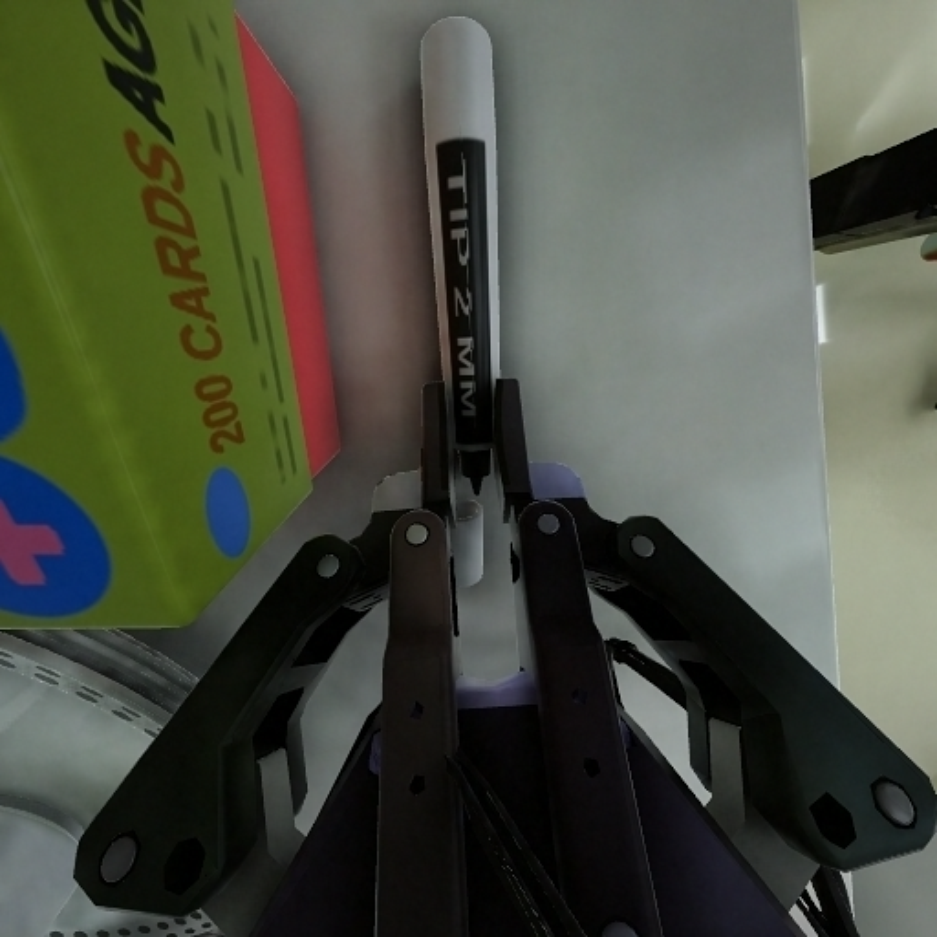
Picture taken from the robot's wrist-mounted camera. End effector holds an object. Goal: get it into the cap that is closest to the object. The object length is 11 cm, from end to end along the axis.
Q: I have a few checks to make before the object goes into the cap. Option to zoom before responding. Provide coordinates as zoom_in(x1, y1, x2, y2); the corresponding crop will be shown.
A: zoom_in(380, 360, 570, 550)
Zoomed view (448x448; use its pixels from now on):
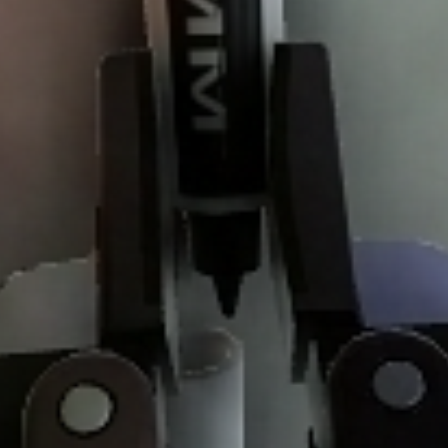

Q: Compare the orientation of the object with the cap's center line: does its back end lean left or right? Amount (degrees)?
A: 1 degree left

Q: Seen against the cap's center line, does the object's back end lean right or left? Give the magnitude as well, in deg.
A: 1 degree left

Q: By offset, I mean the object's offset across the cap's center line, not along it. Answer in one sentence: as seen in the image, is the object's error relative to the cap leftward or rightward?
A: Its error is rightward.

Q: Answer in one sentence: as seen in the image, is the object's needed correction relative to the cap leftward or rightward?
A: Its needed correction is leftward.

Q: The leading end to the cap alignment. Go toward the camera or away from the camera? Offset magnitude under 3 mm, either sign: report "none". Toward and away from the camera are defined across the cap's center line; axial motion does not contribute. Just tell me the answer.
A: none
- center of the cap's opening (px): (186, 349)
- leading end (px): (228, 314)
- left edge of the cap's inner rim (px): (143, 350)
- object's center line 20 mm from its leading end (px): (222, 182)
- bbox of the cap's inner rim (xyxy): [144, 329, 228, 370]
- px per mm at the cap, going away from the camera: 3.3
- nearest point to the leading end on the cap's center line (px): (184, 321)
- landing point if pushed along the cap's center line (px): (229, 341)
